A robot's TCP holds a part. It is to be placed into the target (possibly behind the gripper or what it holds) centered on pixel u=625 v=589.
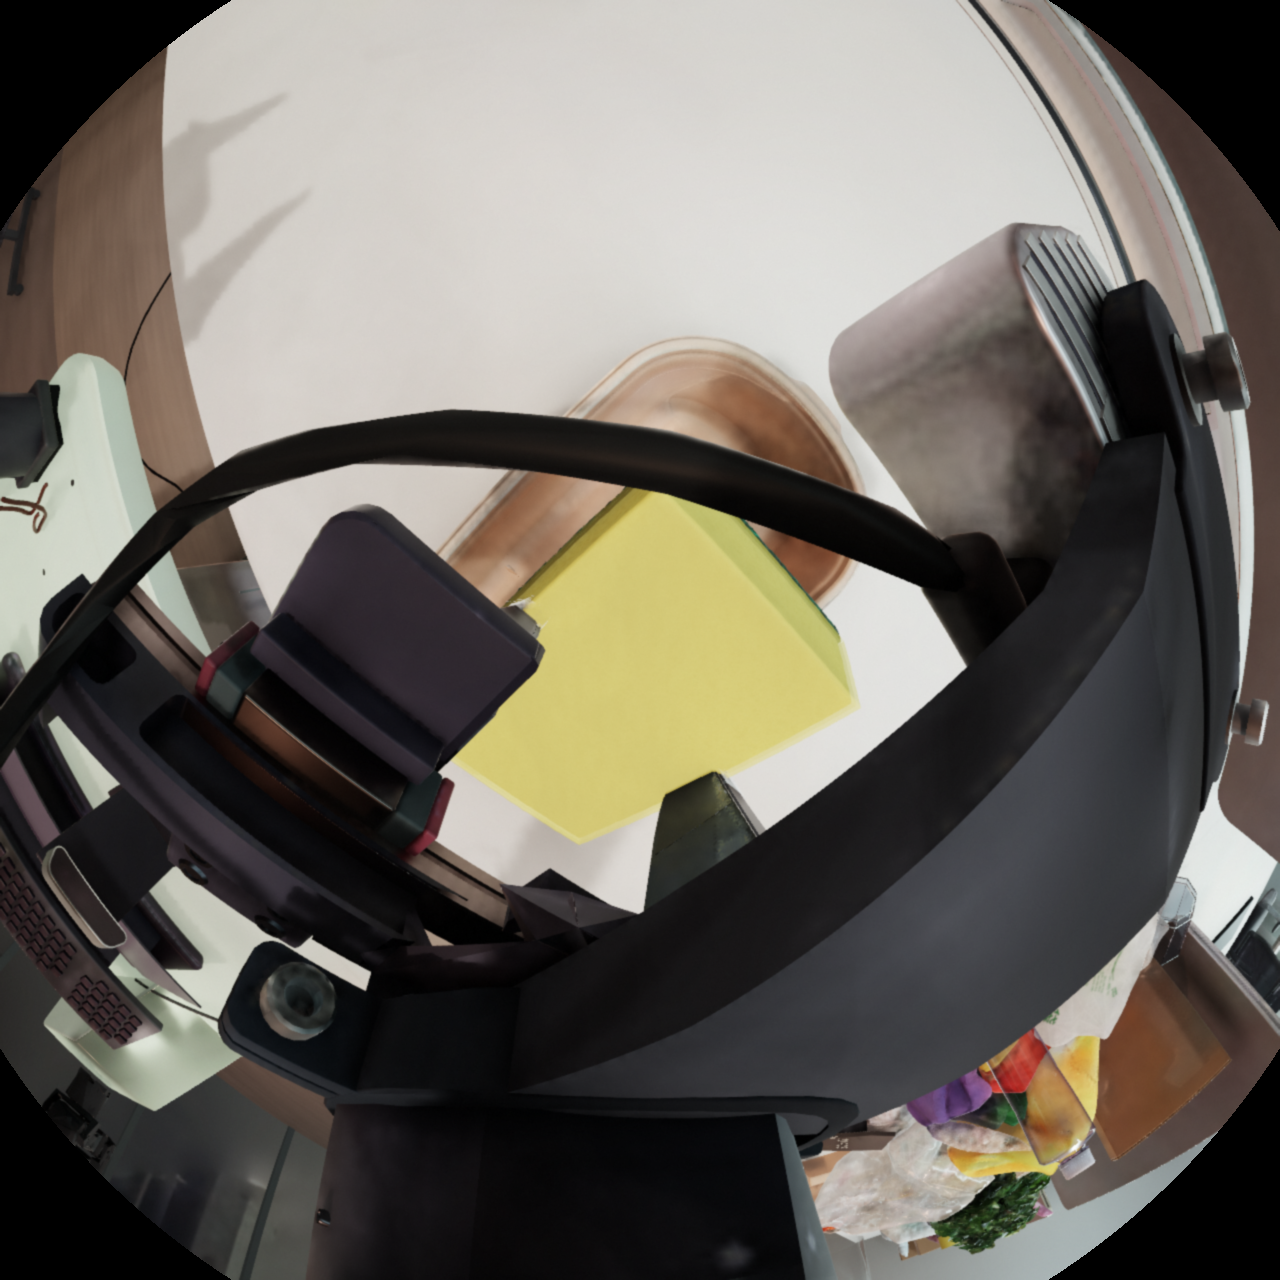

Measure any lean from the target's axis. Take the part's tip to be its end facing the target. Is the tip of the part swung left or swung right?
It's swung right.
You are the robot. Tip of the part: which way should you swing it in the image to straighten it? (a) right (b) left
b
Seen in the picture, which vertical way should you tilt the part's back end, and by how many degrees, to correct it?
Up, 19°
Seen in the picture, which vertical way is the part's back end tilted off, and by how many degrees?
Down, 19°
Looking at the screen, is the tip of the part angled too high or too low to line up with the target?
Too high
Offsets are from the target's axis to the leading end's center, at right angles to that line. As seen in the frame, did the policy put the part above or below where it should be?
Below
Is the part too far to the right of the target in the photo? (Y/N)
N
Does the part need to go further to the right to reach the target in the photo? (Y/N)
Y
